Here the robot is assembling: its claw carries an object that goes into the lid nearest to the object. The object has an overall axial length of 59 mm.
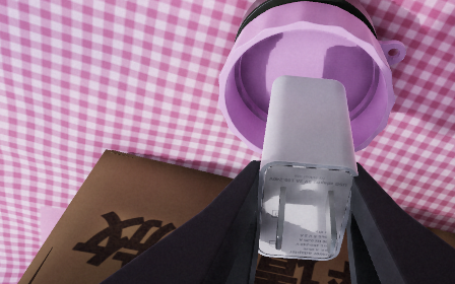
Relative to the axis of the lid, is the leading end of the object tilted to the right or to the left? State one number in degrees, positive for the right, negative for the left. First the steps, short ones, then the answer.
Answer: Leading end at (304, 120)
50 mm back along its center line: (302, 235)
If it were straight, that would be at (301, 237)
The difference has a component of 1.4 px to the right
At about 3.73 px/mm, that's 1.4 / 3.73 = 0.4 mm
Its rear end leans asin(0.4 / 50) = 0° that way
Answer: 0

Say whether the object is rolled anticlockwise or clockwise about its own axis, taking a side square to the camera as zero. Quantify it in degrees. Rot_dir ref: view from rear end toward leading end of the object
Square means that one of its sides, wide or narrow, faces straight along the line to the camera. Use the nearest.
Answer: 6 degrees clockwise

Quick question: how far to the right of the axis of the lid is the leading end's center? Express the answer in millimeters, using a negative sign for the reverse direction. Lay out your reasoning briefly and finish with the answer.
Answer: Leading end at (304, 120), lid at (306, 102)
Gap along the axis ≈ 7.7 mm
Pushed straight in, it lands at (304, 108)
Its miss has a component of 1.5 px to the left
Scale that way ≈ 2.55 px/mm
Offset = 1.5 / 2.55 = 0.6 mm
Answer: -0.6

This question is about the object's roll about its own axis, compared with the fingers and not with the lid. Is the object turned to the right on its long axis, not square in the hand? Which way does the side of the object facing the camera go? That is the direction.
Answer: Yes

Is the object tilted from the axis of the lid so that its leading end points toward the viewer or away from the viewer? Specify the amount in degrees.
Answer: 1 degree away

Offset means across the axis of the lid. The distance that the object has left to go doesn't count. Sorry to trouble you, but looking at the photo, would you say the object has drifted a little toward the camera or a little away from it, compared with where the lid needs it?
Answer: away

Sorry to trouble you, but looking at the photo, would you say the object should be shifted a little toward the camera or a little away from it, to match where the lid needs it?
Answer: toward

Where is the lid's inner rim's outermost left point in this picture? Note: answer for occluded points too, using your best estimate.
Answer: (225, 100)

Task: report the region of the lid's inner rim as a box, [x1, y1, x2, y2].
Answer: [225, 29, 387, 160]

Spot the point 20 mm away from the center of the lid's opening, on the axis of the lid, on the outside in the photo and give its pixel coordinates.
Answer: (305, 136)

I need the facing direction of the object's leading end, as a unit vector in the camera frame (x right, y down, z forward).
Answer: [0.00, -0.54, 0.84]

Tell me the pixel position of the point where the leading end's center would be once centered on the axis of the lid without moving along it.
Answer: (305, 114)
